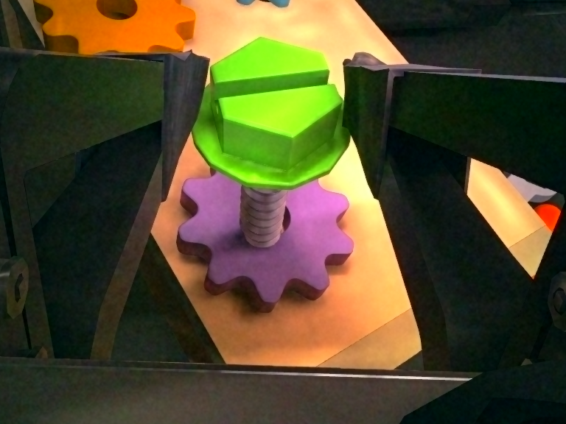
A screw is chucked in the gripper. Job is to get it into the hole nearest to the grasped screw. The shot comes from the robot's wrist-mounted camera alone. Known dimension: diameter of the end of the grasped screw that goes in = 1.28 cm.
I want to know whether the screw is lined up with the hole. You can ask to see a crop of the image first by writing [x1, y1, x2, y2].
[160, 100, 380, 320]
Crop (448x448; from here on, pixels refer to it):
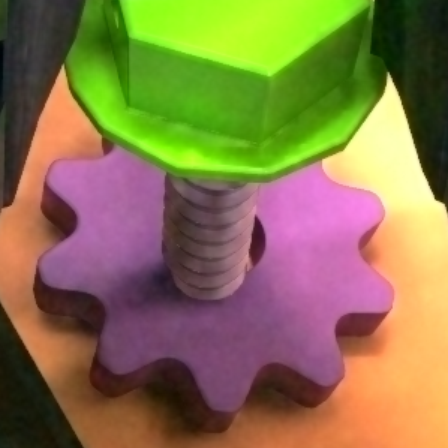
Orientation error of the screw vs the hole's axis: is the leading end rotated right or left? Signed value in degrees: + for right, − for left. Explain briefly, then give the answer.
Leading end at (207, 267)
50 mm back along its center line: (234, 32)
If it were straight, that would be at (300, 45)
The difference has a component of 66.1 px left
At about 9.56 px/mm, that's 66.1 / 9.56 = 6.9 mm
Its back end leans asin(6.9 / 50) = 8° that way, so its leading end points right
So: 8
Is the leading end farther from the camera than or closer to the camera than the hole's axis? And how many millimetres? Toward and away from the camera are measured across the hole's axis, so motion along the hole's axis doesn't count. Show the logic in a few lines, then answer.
Leading end at (207, 267), hole at (221, 235)
Gap along the axis ≈ 2.2 mm
Pushed straight in, it lands at (204, 274)
Its miss has a component of 42.7 px closer to the camera
Scale that way ≈ 5.96 px/mm
Offset = 42.7 / 5.96 = 7.2 mm
So: Closer, 7.2 mm
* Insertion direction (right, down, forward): [-0.23, 0.49, 0.84]
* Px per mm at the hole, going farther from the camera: 5.8
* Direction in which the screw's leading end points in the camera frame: [-0.09, 0.52, 0.85]
